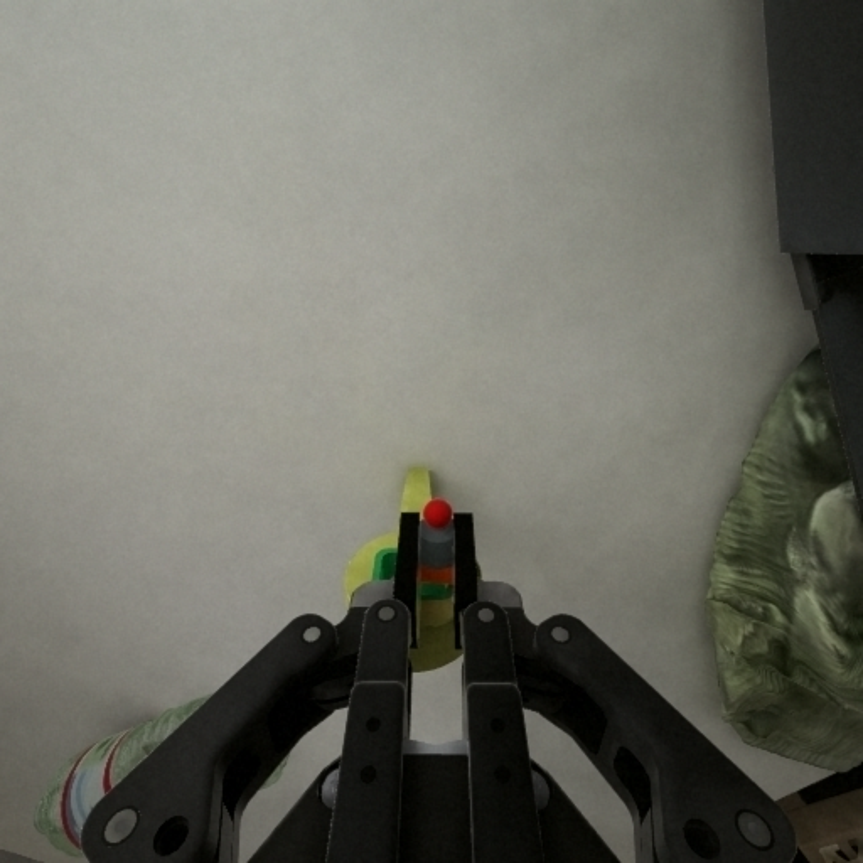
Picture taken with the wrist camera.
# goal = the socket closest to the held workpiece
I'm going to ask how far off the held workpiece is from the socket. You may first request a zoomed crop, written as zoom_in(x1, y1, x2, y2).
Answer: zoom_in(320, 440, 550, 670)
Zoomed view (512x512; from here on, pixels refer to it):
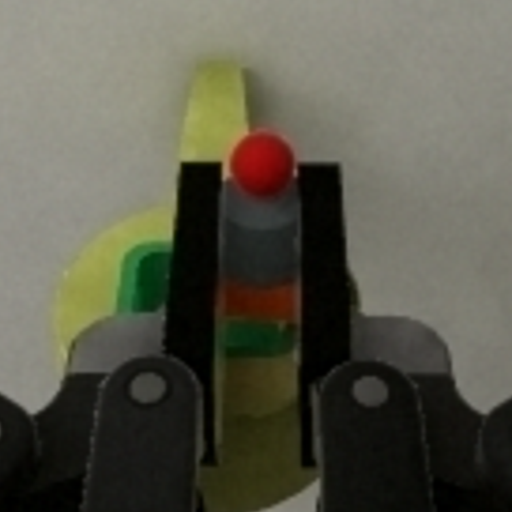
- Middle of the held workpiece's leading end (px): (263,289)
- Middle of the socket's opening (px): (208,296)
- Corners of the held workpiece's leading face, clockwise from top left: (214,250), (322,258), (317,331), (200,321)
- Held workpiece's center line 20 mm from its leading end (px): (262,194)
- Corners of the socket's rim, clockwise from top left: (139,250), (281,251), (284,347), (126,346)
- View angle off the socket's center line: 47°
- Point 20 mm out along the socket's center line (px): (206,197)
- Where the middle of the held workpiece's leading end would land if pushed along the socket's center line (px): (263,299)

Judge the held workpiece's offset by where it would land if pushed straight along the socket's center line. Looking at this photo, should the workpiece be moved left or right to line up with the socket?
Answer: It should be moved left.

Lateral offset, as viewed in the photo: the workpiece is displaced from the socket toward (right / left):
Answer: Right

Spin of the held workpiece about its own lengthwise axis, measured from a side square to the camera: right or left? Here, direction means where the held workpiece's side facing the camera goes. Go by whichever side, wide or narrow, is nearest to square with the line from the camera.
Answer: Left

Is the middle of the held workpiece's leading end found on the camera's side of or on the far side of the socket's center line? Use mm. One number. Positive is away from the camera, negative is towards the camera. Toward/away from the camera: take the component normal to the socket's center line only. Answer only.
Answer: -0.7

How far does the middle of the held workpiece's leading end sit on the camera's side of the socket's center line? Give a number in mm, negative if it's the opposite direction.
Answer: 0.7

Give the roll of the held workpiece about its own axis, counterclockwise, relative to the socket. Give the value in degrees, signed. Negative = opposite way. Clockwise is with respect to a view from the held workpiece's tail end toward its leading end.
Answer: -7

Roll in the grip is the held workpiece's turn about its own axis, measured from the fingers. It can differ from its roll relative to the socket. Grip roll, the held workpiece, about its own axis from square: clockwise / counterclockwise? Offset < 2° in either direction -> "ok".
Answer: Clockwise

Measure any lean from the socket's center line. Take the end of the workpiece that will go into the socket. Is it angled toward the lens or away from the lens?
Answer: Away from the lens

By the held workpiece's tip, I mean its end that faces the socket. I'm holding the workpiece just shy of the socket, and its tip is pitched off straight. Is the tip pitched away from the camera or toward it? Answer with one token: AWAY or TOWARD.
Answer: AWAY

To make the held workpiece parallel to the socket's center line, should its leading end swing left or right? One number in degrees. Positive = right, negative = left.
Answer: -1

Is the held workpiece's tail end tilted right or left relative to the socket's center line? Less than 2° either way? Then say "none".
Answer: none
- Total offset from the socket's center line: 9.0 mm
